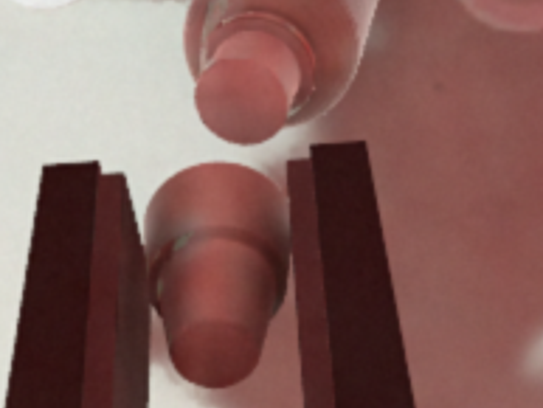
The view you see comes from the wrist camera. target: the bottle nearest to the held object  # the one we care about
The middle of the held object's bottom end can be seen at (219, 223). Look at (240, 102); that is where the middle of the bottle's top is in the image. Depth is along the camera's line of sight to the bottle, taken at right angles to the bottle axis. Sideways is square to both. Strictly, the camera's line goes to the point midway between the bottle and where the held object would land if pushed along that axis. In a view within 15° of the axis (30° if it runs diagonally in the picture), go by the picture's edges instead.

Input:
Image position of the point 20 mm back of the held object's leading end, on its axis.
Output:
(215, 330)
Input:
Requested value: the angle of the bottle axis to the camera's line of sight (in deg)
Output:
30°
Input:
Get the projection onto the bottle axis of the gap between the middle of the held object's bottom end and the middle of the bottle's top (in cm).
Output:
2.10 cm
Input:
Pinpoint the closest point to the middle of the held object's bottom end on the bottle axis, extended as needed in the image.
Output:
(204, 176)
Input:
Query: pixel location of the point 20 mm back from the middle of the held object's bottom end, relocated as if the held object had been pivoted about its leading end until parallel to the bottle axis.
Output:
(176, 321)
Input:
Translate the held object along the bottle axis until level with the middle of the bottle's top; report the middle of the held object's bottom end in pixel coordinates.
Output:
(253, 144)
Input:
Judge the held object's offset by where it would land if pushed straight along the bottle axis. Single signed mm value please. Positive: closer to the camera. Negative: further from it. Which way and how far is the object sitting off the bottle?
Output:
-5.6
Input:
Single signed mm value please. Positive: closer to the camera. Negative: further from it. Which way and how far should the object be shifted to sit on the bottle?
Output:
5.6
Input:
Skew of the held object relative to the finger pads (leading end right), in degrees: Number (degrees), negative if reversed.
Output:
0
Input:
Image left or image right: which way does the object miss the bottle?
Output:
Image right
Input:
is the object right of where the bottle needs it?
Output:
yes
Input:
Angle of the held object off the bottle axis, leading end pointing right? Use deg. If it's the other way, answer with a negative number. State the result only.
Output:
-13
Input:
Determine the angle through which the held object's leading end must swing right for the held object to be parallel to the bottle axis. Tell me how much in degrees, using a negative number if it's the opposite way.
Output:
13
